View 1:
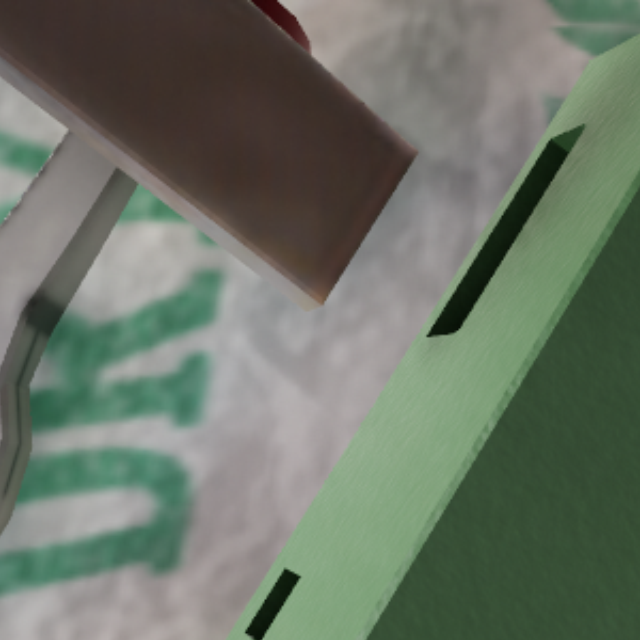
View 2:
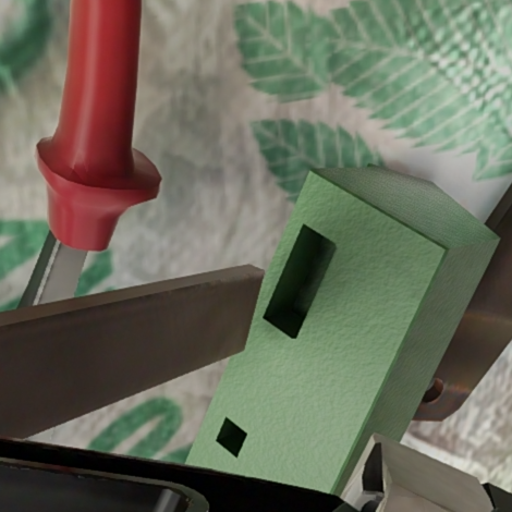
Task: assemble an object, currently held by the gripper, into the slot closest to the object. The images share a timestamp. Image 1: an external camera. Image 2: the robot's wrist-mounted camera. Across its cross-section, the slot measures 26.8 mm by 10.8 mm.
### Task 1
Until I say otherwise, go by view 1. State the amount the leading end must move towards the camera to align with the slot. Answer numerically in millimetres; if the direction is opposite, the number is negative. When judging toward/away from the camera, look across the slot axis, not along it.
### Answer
1.8
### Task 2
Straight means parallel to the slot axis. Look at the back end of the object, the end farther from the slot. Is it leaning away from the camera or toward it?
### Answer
Toward it
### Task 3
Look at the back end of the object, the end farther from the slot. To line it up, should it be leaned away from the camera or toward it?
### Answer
Away
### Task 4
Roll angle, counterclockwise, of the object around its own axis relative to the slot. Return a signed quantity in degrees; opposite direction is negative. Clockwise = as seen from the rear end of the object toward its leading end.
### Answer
10
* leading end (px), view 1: (366, 231)
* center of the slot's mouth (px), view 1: (506, 230)
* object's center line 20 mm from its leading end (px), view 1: (212, 105)
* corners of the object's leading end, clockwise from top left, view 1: (404, 163), (424, 153), (325, 306), (306, 312)
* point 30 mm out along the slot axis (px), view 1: (269, 55)
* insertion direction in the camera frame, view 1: [0.77, 0.55, 0.33]
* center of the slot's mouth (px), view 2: (299, 282)
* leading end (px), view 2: (247, 308)
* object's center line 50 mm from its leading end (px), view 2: (123, 346)
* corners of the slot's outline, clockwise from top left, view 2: (303, 223), (338, 244), (295, 341), (262, 317)
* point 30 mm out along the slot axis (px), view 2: (226, 297)
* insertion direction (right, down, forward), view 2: [0.55, -0.01, 0.83]
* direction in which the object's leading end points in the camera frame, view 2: [0.46, -0.01, 0.89]
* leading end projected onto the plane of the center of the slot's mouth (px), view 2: (274, 301)
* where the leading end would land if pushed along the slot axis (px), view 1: (455, 294)
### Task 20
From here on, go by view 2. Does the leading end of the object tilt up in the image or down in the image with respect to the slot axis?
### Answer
up
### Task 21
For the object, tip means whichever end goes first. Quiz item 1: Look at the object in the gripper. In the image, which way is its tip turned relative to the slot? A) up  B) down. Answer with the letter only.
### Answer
A
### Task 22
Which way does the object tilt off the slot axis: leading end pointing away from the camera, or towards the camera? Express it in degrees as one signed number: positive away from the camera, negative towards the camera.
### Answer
6
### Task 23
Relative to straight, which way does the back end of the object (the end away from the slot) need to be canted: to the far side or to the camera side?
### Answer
Far side
